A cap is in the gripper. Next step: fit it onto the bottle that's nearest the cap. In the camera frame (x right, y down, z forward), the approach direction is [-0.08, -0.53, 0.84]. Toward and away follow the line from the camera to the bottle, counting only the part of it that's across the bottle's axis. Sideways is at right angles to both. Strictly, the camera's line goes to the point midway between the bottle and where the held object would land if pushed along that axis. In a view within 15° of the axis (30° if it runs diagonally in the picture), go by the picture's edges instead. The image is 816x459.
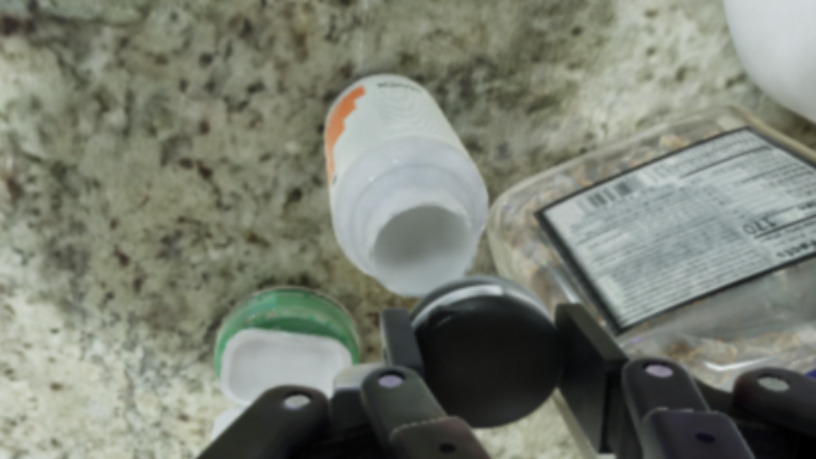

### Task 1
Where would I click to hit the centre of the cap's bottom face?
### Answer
(476, 339)

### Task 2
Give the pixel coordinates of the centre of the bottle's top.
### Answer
(423, 251)

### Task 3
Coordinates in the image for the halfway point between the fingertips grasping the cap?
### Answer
(476, 341)

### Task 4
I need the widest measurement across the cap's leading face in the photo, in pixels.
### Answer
151 px

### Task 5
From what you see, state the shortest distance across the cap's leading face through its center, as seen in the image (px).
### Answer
121 px

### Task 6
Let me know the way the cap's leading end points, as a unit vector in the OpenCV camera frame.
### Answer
[0.00, -0.49, 0.87]

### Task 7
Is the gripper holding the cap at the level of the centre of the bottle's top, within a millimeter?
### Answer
no

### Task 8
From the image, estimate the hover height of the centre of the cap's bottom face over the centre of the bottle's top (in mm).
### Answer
24 mm

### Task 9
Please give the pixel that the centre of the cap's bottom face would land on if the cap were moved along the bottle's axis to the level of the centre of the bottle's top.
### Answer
(457, 290)

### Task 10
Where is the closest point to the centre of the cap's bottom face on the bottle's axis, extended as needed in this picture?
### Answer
(438, 298)

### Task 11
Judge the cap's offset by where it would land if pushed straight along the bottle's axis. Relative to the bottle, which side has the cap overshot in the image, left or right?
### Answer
Right

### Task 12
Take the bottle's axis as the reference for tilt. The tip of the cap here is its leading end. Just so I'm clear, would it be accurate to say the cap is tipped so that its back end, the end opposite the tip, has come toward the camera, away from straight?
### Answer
Yes

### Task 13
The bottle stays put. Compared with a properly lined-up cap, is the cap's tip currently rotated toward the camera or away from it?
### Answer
The tip is rotated 4° away from the camera.

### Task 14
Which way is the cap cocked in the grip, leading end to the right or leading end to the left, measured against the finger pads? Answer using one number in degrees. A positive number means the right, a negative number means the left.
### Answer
1

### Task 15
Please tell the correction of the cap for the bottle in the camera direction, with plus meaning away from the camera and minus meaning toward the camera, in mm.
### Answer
-17 mm

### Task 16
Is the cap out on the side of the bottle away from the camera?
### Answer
Yes
